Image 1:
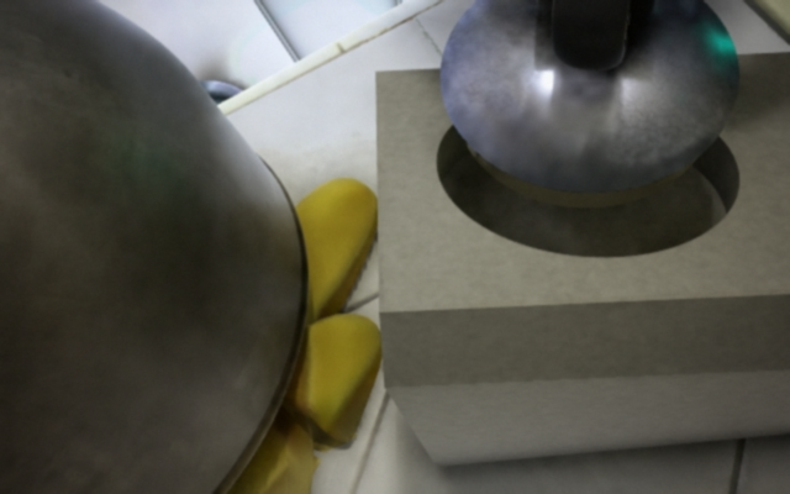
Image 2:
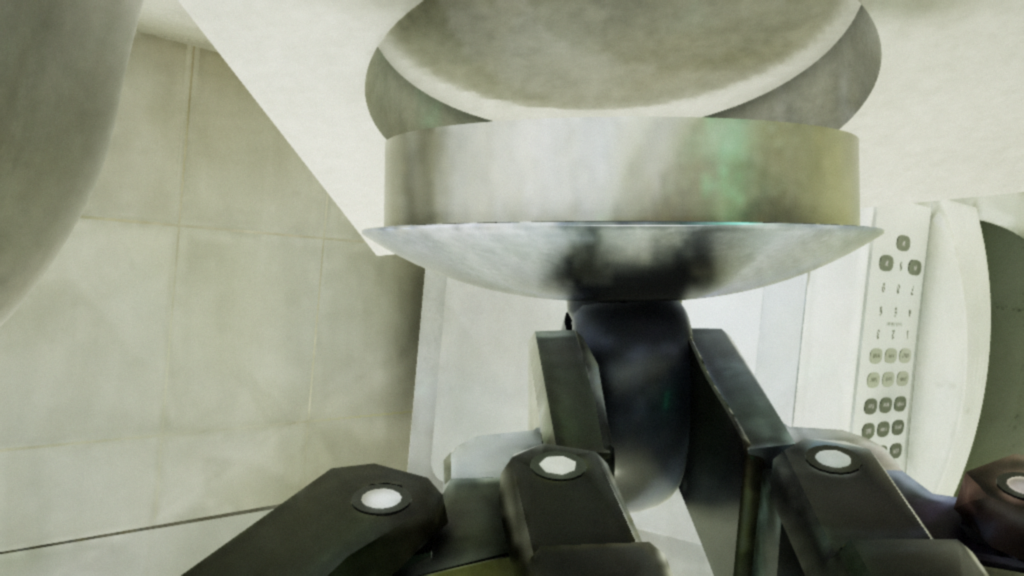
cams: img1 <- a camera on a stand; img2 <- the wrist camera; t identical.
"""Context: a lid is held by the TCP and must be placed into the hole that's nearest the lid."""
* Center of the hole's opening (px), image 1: (584, 160)
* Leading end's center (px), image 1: (582, 98)
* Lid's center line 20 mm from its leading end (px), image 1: (587, 48)
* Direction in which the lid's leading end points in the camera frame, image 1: [0.12, 0.47, 0.87]
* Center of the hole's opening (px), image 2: (619, 97)
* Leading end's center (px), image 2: (618, 145)
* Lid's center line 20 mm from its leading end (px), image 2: (617, 283)
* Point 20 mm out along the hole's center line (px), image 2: (627, 213)
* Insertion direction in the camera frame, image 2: [-0.03, -0.93, 0.36]
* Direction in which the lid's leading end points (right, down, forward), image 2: [0.00, -1.00, -0.01]
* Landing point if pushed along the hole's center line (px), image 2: (612, 66)
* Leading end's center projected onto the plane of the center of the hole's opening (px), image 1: (577, 140)
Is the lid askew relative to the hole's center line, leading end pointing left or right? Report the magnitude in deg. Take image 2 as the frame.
4° right
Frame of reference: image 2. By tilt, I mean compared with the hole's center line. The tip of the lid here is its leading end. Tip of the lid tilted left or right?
Right
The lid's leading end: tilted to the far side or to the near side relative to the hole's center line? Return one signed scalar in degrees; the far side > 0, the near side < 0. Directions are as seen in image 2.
-22
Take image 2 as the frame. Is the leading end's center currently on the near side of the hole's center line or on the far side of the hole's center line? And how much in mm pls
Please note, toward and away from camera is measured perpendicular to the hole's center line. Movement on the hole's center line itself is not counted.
9.4 mm to the near side
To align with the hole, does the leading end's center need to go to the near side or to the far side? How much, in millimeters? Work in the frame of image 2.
9.4 mm to the far side
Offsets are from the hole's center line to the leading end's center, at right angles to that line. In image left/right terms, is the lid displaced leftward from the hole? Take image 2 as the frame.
Yes
